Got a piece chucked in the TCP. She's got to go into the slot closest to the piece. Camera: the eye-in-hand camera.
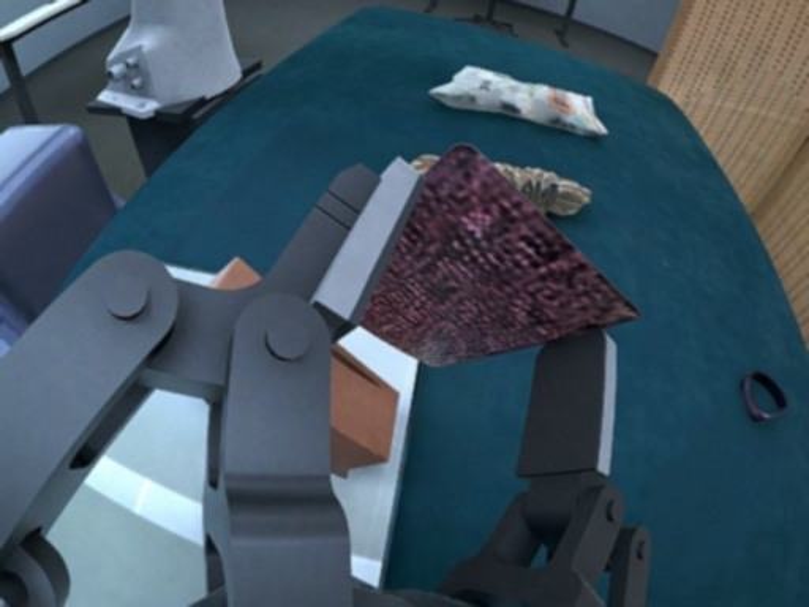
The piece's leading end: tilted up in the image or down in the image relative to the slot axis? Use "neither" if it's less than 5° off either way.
neither
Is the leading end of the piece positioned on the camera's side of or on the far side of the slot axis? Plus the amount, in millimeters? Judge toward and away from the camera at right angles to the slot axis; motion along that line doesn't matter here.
Far side, 1.6 mm
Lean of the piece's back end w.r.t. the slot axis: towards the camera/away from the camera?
Towards
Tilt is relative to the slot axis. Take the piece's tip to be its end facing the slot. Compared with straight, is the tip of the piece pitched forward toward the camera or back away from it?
The tip is pitched back away from the camera.
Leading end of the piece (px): [373, 332]
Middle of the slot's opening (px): [332, 351]
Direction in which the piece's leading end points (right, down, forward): [-0.49, 0.25, 0.83]
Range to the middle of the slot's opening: 15.6 cm
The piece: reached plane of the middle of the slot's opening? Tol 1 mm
No
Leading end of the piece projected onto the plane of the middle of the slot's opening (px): [334, 350]
